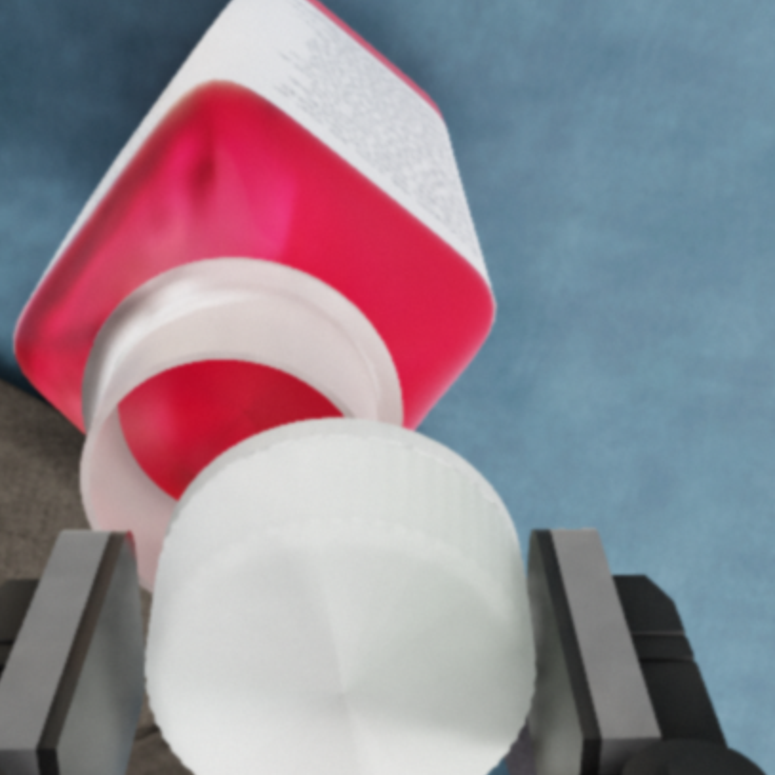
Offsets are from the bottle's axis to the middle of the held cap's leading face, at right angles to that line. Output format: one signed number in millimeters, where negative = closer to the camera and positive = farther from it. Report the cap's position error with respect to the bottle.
5.5
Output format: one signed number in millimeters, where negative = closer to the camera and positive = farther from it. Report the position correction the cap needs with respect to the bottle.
-5.5
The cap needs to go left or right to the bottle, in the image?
Left
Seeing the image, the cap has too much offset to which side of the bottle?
The right
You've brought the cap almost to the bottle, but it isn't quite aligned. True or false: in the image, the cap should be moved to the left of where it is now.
True
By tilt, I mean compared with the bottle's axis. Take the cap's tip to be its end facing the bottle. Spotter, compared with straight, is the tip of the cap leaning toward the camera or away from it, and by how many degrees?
Toward the camera, 3.8°
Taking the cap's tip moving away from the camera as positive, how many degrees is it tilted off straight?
-3.8°
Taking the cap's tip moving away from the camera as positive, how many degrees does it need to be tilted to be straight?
3.8°
